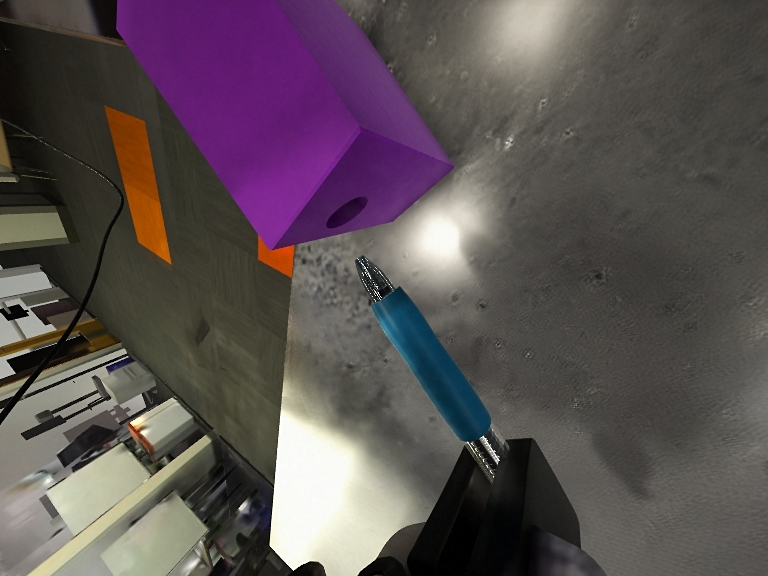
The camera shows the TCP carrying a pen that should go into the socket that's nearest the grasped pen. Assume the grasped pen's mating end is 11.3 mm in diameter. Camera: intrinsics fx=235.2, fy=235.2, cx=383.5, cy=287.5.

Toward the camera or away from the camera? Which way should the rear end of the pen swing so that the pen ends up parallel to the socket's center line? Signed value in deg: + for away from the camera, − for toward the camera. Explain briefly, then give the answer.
Leading end at [359, 258]
50 mm back along its center line: [464, 412]
If it were straight, that would be at [464, 411]
The difference has a component of 1.3 px toward the camera
At about 2.4 px/mm, that's 1.3 / 2.4 = 0.5 mm
Its rear end leans asin(0.5 / 50) = 1° that way, so its leading end points away from the camera
Answer: 1
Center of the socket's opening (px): [347, 213]
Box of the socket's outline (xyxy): [326, 196, 367, 228]
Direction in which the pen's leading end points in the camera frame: [-0.56, -0.83, -0.01]
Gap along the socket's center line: 12.2 mm
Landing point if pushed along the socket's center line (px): [333, 220]
